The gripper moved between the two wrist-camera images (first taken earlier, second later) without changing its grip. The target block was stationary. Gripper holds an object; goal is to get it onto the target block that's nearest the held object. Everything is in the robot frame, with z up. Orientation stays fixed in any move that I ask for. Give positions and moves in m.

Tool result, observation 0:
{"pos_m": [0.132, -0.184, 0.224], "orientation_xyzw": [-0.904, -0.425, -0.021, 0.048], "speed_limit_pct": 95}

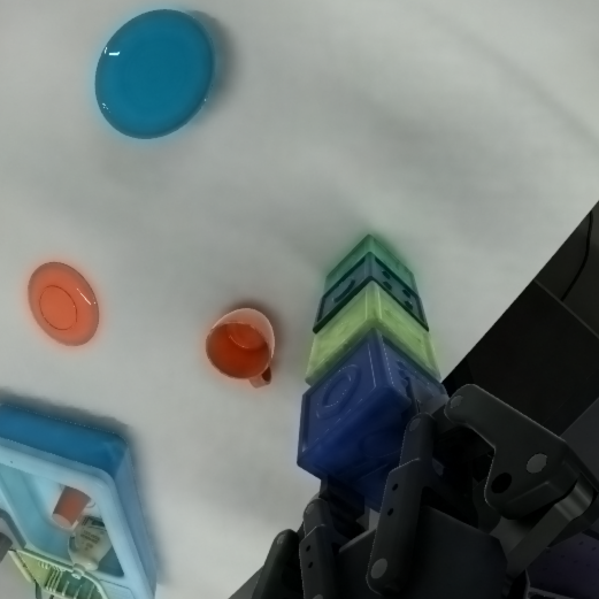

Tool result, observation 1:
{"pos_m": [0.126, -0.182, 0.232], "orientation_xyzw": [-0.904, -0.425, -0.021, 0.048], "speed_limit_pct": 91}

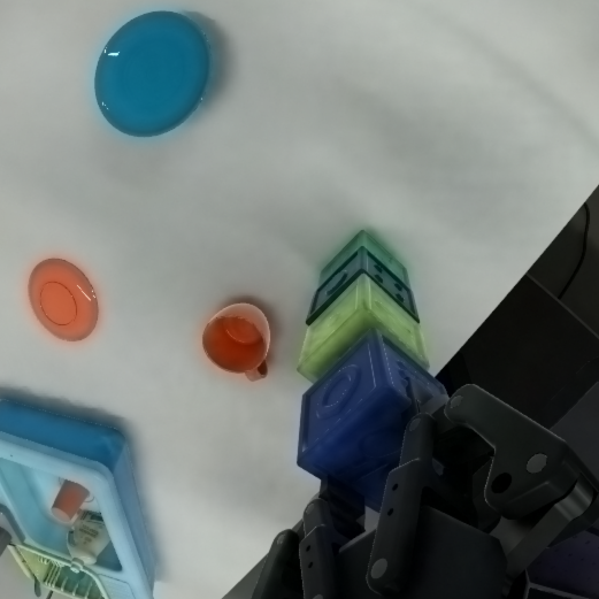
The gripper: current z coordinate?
0.232 m

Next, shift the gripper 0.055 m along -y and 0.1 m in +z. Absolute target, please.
[0.126, -0.237, 0.332]
